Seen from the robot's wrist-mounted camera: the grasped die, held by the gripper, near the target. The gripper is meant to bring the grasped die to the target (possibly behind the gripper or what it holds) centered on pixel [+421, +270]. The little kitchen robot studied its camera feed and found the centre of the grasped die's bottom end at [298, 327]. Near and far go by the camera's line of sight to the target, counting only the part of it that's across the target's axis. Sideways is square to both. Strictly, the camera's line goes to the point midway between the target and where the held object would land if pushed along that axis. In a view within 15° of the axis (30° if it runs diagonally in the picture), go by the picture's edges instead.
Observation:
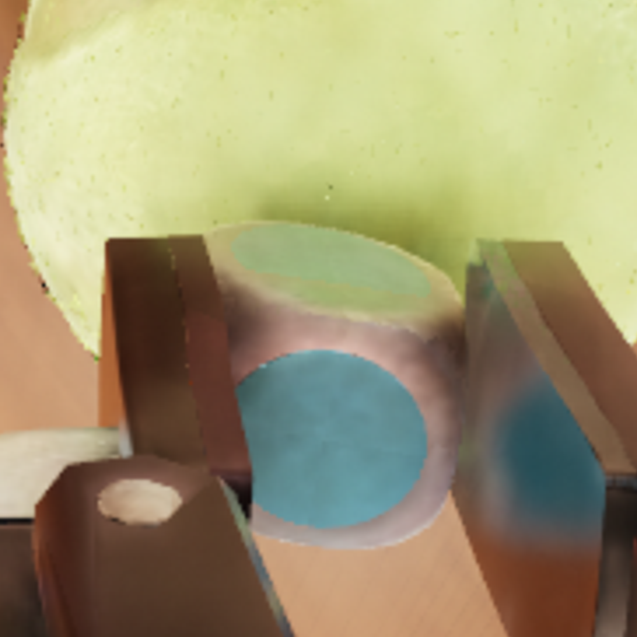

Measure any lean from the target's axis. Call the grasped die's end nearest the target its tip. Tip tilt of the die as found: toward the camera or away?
As found, the tip is tilted 6.4° away from the camera.
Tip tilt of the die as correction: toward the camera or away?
As correction, the tip should be tilted 6.4° toward the camera.
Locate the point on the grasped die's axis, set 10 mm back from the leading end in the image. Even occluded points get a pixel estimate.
[315, 375]
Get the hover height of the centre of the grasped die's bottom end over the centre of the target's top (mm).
1.2
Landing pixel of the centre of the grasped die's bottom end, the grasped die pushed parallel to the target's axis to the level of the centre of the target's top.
[295, 320]
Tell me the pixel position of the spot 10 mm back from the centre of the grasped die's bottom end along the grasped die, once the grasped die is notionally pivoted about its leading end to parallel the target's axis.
[318, 388]
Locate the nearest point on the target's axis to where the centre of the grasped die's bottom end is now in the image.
[424, 277]
